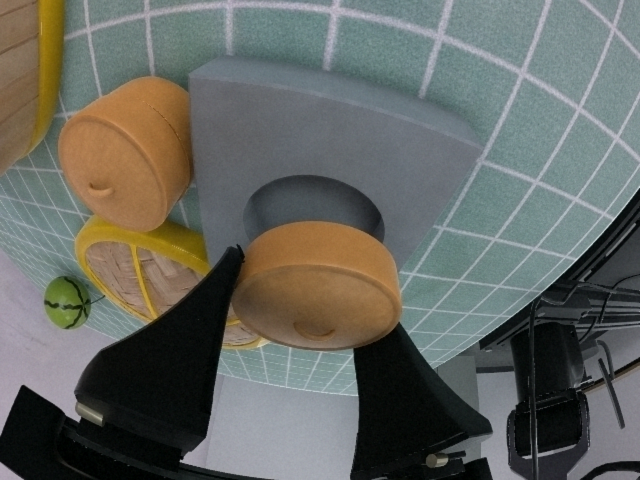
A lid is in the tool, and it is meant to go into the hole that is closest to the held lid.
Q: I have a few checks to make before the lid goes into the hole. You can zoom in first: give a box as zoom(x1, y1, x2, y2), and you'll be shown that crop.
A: zoom(180, 120, 460, 400)
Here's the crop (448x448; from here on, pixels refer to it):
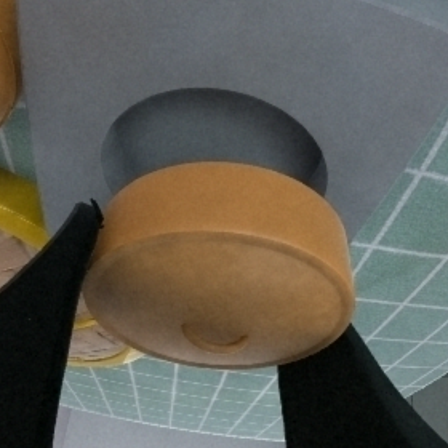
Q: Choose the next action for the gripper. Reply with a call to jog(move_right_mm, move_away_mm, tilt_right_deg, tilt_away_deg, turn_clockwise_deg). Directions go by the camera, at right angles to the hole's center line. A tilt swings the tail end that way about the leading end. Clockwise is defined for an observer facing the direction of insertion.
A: jog(-5.4, -2.5, -2, 4, 0)
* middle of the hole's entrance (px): (211, 182)
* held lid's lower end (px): (221, 255)
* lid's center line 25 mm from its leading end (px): (214, 347)
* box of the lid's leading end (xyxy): [99, 161, 346, 316]
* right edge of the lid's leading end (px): (340, 267)
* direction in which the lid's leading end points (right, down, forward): [0.06, -0.70, 0.71]
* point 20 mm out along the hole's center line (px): (201, 242)
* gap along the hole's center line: 21 mm
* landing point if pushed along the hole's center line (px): (230, 191)
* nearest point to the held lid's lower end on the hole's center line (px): (200, 247)
